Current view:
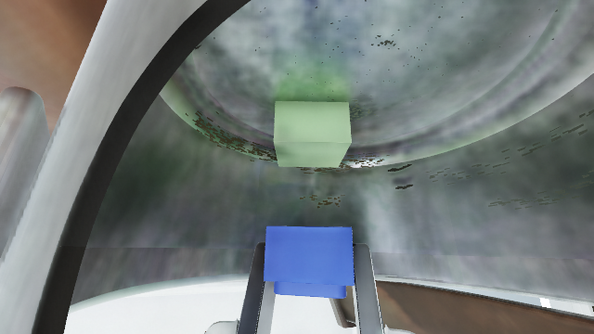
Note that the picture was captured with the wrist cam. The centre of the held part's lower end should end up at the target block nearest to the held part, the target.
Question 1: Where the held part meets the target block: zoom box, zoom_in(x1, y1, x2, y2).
zoom_in(210, 120, 420, 330)
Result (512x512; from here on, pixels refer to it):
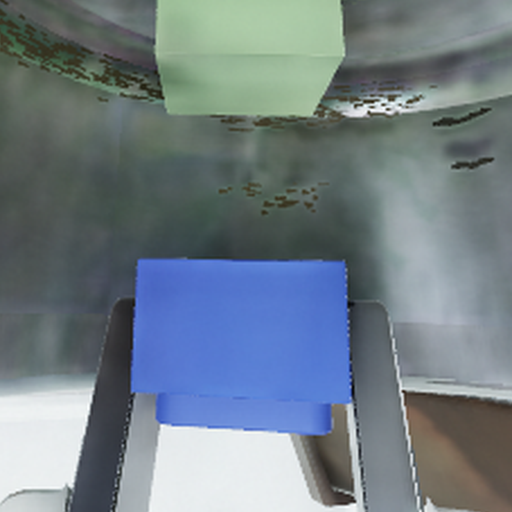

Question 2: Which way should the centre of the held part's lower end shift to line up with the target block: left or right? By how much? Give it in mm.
0.7 mm left

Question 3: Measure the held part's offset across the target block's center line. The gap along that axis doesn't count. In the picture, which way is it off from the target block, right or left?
right

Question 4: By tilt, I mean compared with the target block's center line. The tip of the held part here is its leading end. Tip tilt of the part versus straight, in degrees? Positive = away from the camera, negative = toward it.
-3°

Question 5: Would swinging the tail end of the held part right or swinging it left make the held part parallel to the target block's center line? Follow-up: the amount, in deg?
1° right

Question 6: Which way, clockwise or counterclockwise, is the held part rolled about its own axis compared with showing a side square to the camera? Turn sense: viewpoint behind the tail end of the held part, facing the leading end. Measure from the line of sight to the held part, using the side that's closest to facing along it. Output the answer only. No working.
counterclockwise

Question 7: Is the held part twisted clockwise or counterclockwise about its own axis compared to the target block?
counterclockwise

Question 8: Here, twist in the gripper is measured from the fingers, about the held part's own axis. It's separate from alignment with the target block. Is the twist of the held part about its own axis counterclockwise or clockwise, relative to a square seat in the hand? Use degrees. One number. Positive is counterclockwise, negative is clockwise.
2

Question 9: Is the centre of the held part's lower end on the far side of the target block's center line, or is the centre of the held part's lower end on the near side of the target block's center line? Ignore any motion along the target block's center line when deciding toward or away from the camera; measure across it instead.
far side

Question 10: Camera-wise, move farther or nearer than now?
Nearer

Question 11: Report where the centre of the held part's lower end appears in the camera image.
[250, 263]

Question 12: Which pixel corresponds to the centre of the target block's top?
[244, 89]

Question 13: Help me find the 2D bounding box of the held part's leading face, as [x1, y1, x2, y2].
[136, 258, 345, 267]

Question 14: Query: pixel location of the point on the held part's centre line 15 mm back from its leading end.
[250, 355]

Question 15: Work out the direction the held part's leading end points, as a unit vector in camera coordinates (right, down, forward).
[0.02, -0.96, 0.28]

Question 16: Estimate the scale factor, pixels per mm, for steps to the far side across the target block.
2.0

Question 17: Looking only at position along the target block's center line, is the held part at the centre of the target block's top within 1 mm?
no

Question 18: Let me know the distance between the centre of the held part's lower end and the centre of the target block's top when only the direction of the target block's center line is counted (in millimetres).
32.1

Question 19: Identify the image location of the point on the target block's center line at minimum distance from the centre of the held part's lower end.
[246, 262]

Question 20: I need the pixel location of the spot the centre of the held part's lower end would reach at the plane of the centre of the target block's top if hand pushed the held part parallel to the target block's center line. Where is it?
[247, 93]
